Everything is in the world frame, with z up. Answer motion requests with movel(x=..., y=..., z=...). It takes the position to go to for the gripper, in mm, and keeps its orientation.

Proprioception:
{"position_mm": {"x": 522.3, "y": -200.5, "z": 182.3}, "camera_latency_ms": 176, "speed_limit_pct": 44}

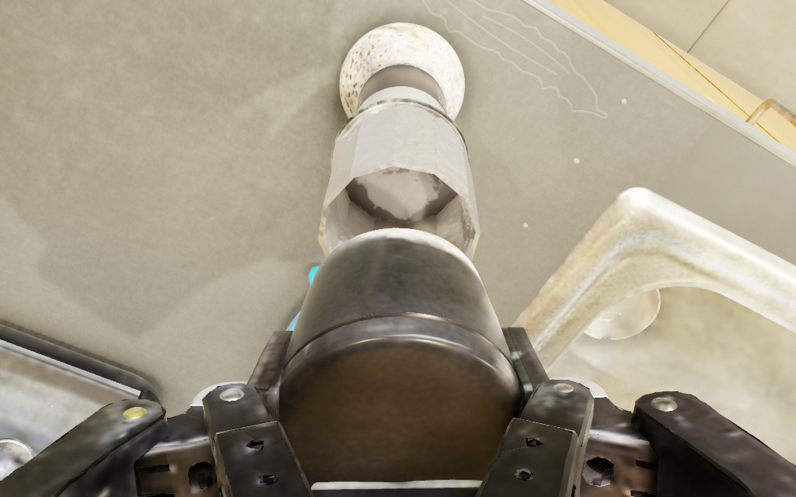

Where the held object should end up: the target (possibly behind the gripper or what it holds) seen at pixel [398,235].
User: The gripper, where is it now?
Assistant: {"x": 522.3, "y": -200.5, "z": 182.3}
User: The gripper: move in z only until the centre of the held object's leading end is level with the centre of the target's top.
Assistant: movel(x=522.3, y=-200.5, z=164.1)
